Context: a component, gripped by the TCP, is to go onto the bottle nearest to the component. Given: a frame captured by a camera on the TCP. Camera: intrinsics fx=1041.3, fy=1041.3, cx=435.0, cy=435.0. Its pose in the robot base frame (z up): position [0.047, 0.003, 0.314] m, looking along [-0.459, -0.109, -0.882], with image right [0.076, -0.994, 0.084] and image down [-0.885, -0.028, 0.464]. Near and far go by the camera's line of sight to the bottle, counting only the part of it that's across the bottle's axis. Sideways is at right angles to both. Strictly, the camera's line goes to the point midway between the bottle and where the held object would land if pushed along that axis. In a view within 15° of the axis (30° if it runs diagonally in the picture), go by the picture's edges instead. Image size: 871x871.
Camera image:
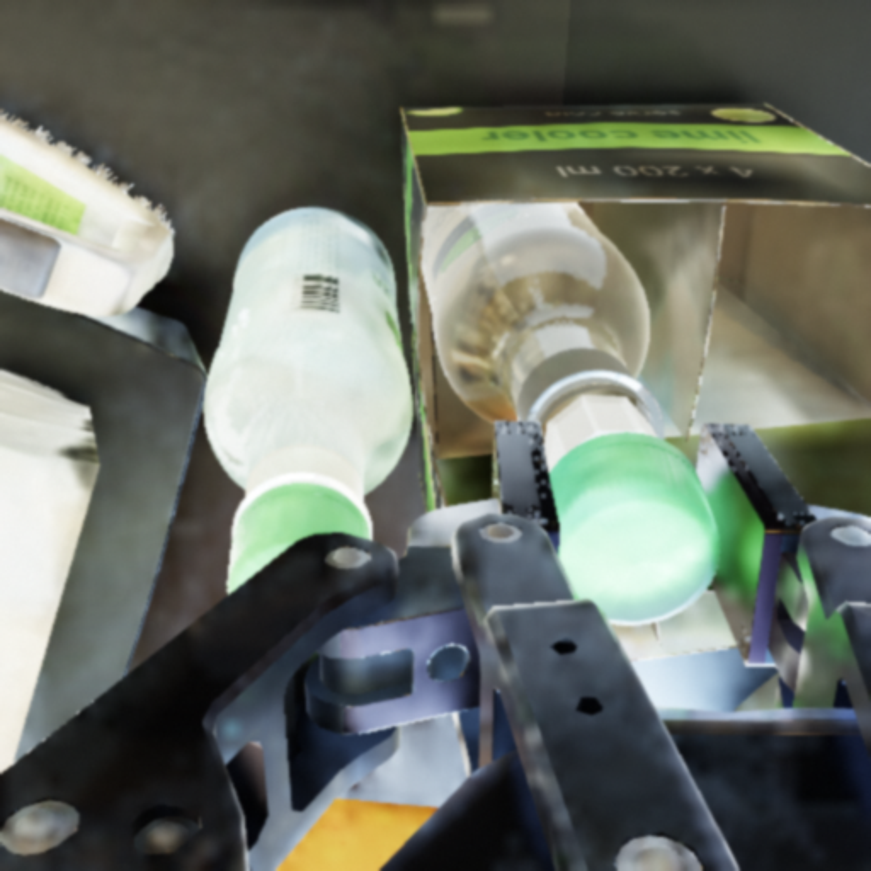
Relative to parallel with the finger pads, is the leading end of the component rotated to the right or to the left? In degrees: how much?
0 degrees
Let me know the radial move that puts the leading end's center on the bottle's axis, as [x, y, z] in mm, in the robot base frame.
[-2.0, -1.5, 0.0]
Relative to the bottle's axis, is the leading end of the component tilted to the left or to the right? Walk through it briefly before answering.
Leading end at [620, 500]
10 mm back along its center line: [629, 536]
If it were straight, that would be at [635, 534]
The difference has a component of 6.8 px to the left
At about 6.6 px/mm, that's 6.8 / 6.6 = 1.0 mm
Its rear end leans asin(1.0 / 10) = 6° that way, so its leading end points to the right
Final answer: Right
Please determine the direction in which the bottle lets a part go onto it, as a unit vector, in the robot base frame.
[0.00, 0.00, -1.00]
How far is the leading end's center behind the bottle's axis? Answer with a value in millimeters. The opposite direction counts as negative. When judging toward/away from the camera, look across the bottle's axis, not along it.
-2.4
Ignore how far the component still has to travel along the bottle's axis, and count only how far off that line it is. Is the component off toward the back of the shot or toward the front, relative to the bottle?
Toward the front
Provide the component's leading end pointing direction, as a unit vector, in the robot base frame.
[0.04, -0.10, -0.99]
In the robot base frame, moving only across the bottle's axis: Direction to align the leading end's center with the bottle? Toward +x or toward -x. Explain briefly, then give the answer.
Move to the right ≈ 0.3 mm, along [0.50, -0.87, 0.00]
Move away from the viewer ≈ 2.4 mm, along [-0.87, -0.50, 0.00]
x: 0.3 × 0.5 + 2.4 × -0.87 = -1.9 mm
Final answer: -x
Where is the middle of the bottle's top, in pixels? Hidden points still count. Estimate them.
[612, 480]
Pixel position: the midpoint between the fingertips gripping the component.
[616, 478]
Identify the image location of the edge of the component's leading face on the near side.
[591, 437]
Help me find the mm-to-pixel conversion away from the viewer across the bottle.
4.9
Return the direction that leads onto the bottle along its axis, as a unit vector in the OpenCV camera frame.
[-0.08, -0.46, 0.88]
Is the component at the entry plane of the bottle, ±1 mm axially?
No
